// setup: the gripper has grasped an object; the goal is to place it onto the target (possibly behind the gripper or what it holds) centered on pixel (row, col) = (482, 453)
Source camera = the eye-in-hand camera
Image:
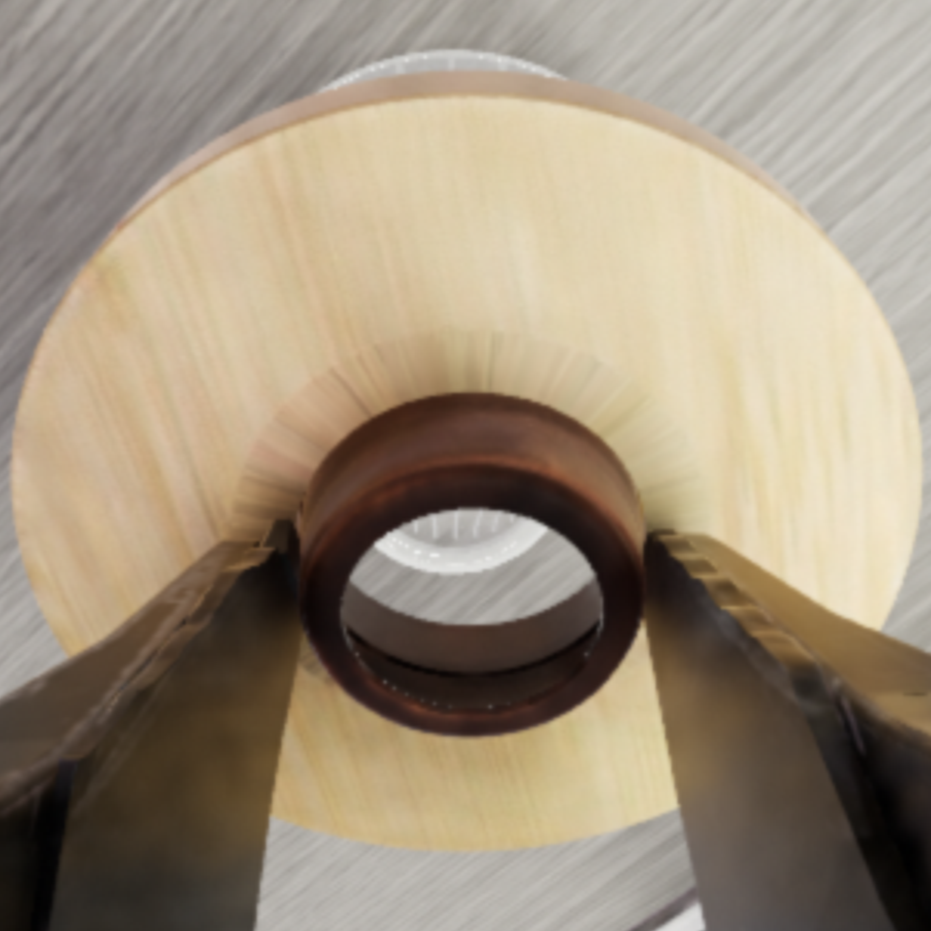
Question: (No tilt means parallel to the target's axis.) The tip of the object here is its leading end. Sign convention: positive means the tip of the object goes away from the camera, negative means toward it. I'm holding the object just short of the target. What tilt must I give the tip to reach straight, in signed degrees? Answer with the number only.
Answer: 2
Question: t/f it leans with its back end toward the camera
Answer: false
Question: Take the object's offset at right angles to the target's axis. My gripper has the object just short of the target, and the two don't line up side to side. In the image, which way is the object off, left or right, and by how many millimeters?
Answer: Right, 2.7 mm
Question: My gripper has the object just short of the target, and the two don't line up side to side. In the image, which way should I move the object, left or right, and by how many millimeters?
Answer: Left, 2.7 mm
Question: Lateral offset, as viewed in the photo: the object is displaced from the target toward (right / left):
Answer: Right
